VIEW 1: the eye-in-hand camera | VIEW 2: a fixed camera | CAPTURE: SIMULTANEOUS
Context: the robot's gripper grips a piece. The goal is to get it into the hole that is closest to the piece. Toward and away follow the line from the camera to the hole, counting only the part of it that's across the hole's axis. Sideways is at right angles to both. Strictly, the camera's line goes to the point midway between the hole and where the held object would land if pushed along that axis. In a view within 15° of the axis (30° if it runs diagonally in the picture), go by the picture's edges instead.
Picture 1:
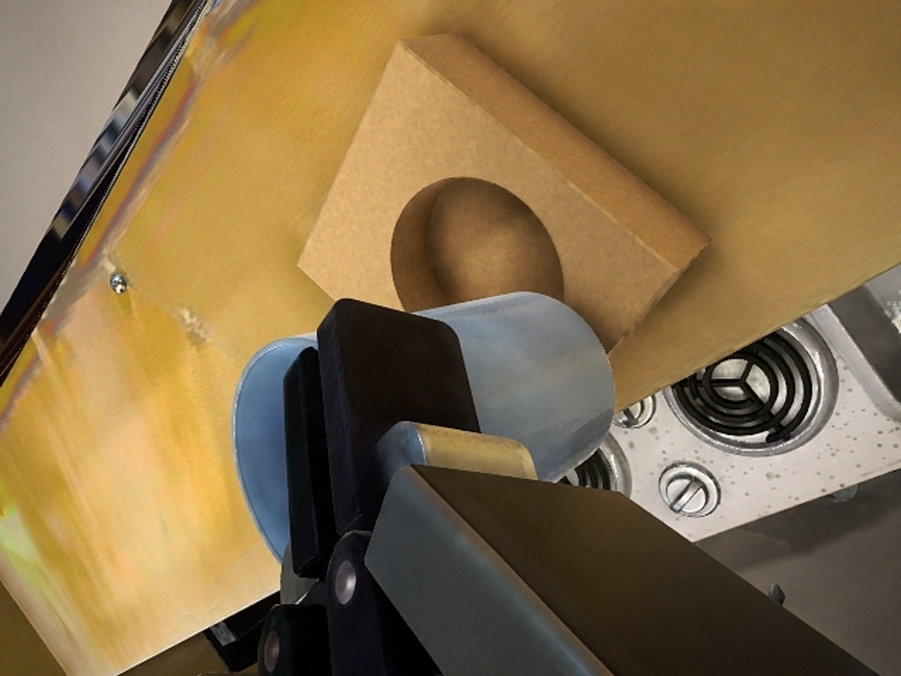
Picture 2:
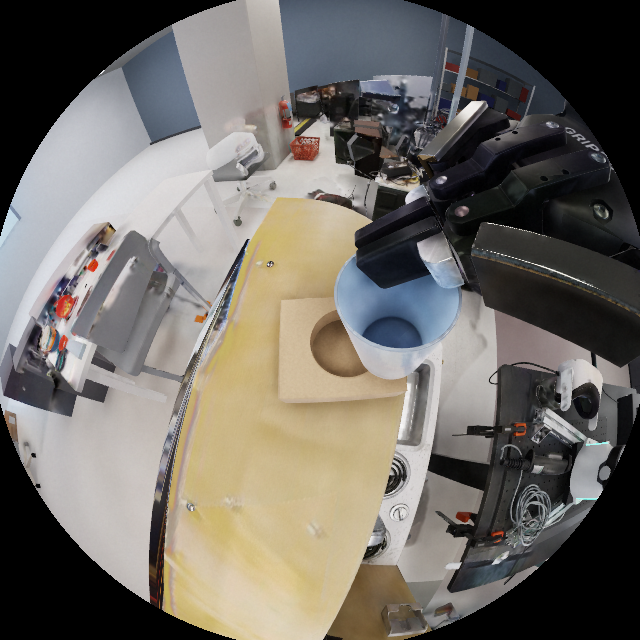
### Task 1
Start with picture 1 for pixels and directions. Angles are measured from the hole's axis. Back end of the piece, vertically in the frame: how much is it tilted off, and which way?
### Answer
11°, up

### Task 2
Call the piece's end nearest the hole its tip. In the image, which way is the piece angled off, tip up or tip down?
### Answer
Tip down

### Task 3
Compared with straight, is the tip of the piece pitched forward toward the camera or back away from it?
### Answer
The tip is pitched forward toward the camera.

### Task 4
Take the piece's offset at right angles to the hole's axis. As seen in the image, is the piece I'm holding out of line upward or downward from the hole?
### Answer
downward

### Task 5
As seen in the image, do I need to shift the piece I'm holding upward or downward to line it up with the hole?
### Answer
upward

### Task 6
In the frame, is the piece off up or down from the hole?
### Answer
down
